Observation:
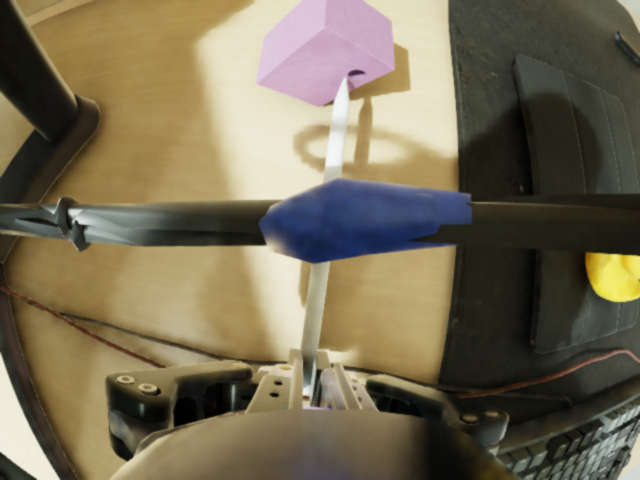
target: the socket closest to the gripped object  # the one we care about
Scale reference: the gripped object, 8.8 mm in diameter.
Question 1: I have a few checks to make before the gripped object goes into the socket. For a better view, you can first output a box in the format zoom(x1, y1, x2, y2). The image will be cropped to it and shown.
zoom(300, 30, 400, 130)
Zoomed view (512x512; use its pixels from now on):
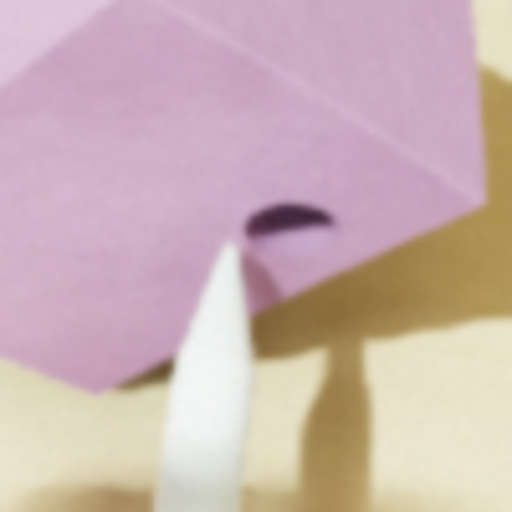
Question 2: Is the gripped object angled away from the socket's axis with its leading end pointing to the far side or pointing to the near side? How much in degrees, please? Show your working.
Leading end at (231, 245)
20 mm back along its center line: (212, 396)
If it were straight, that would be at (226, 395)
The difference has a component of 1.3 px to the far side
At about 4.31 px/mm, that's 1.3 / 4.31 = 0.3 mm
Its rear end leans asin(0.3 / 20) = 1° that way, so its leading end points to the near side
Answer: 1 degree to the near side
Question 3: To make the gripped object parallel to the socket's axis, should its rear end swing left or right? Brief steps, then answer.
Leading end at (231, 245)
20 mm back along its center line: (212, 396)
If it were straight, that would be at (226, 395)
The difference has a component of 14.5 px left
At about 9.34 px/mm, that's 14.5 / 9.34 = 1.6 mm
Its rear end leans asin(1.6 / 20) = 5° that way, so its leading end points right
Answer: Right
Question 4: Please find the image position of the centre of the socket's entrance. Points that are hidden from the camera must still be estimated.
(292, 230)
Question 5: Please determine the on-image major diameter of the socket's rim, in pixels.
96
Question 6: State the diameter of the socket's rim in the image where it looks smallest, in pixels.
52
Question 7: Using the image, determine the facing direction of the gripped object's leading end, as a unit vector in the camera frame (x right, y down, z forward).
[0.13, -0.99, 0.03]
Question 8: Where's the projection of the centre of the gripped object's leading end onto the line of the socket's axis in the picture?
(292, 241)
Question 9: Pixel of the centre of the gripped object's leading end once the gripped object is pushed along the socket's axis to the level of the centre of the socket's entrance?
(231, 234)
